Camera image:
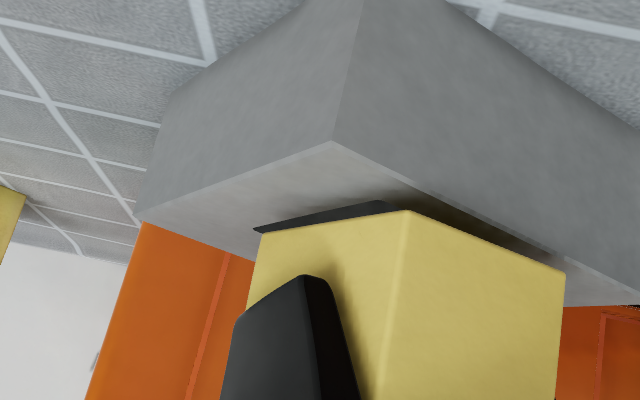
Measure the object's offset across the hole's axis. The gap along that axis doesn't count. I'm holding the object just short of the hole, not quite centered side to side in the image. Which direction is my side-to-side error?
Rightward.

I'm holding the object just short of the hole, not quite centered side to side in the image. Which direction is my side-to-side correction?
Leftward.

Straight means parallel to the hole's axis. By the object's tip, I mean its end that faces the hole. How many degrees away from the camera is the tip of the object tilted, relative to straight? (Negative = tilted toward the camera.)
-3°

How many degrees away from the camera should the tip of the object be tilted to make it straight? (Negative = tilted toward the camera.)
3°

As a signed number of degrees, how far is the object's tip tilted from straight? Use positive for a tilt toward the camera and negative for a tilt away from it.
+3°

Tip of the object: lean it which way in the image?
Right

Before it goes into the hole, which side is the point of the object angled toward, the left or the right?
It's angled toward the left.

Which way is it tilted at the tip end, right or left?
left

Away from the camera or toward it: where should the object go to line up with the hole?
Away from it

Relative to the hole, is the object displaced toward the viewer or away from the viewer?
Toward the viewer
